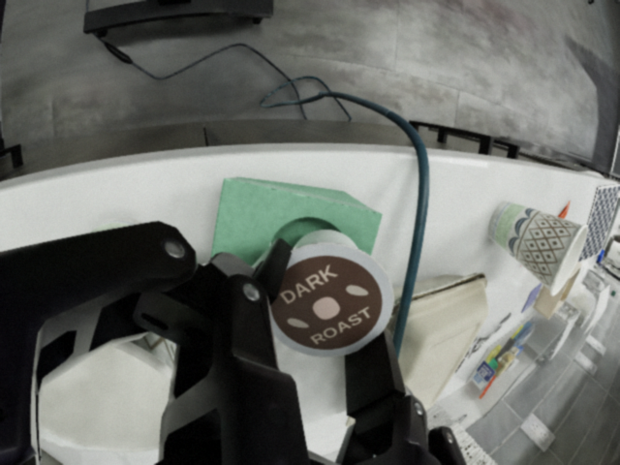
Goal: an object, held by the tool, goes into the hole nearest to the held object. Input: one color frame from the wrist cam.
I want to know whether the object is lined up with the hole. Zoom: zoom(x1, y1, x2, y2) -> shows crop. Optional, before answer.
zoom(210, 160, 440, 390)
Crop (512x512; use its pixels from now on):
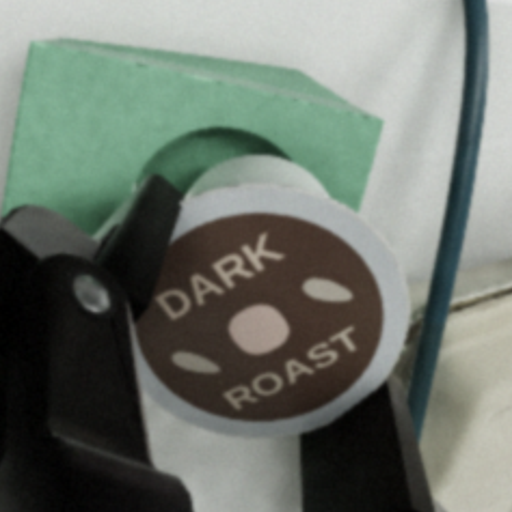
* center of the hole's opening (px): (219, 215)
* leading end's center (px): (257, 229)
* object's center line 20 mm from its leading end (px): (257, 266)
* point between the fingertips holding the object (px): (248, 306)
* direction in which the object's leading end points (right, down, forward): [0.05, -0.28, 0.96]
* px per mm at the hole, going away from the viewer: 4.0
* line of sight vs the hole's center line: 17.1°
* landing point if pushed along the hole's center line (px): (256, 226)

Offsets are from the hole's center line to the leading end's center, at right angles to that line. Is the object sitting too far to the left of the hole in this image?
No

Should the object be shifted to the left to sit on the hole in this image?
Yes

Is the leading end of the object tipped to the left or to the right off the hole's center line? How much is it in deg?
6.0° right

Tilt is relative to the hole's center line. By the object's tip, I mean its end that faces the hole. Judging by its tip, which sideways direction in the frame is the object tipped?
Right

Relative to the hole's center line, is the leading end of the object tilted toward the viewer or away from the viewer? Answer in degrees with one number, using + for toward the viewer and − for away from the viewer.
3.3

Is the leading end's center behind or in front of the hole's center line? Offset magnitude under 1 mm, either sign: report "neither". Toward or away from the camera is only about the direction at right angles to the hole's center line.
behind

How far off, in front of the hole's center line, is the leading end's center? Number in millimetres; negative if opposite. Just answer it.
-4.5
